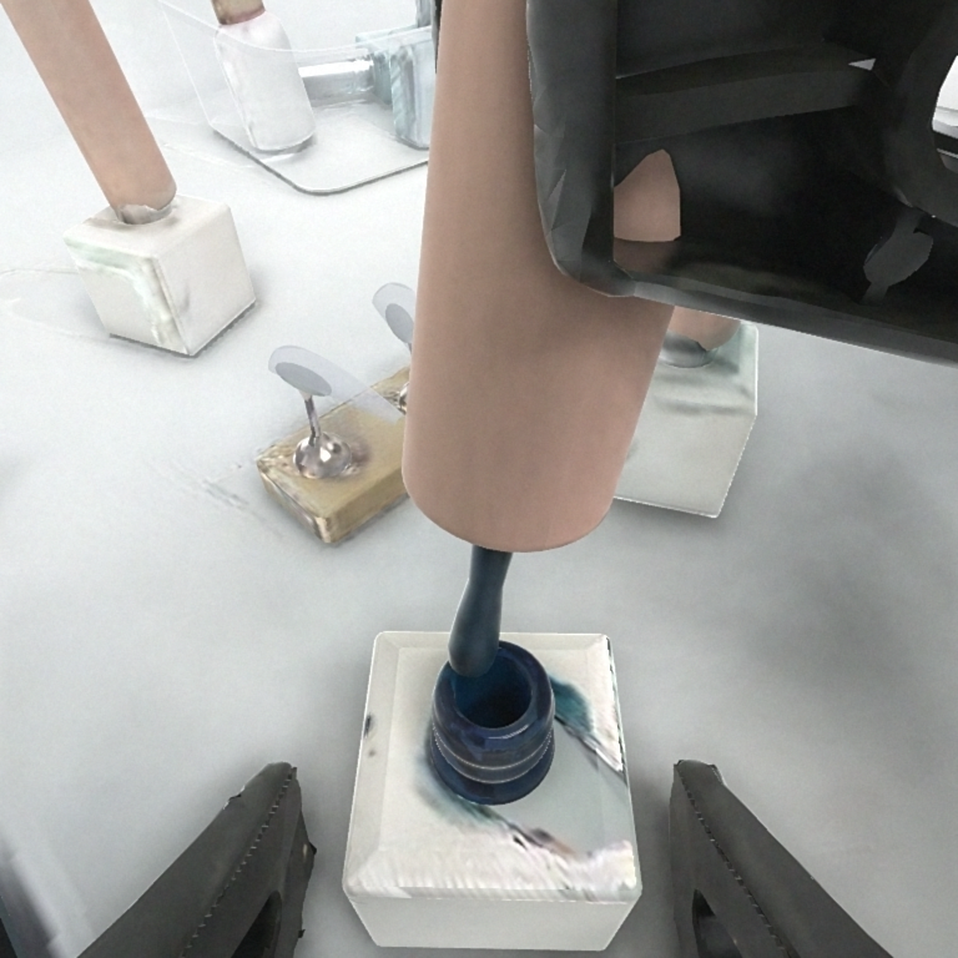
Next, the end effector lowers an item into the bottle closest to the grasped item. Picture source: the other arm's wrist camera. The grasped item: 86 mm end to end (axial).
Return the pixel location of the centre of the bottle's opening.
(493, 687)
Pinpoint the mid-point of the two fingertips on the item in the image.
(484, 58)
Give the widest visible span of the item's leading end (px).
45
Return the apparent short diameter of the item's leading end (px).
38
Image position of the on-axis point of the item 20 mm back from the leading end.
(497, 521)
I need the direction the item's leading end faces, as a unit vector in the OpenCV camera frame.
[-0.12, 0.73, 0.67]
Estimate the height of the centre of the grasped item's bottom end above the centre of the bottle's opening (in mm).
1.1
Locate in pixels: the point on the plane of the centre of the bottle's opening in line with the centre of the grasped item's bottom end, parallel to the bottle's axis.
(469, 669)
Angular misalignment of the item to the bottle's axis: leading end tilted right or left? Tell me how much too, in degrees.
7° left
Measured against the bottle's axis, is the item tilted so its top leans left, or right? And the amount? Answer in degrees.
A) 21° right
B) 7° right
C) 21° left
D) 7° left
B
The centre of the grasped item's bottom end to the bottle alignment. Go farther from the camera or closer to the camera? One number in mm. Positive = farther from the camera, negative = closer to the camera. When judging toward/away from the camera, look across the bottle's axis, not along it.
-1.9
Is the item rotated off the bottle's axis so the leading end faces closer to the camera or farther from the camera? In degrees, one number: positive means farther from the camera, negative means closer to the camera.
-4
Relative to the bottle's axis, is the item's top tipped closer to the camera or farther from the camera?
Farther
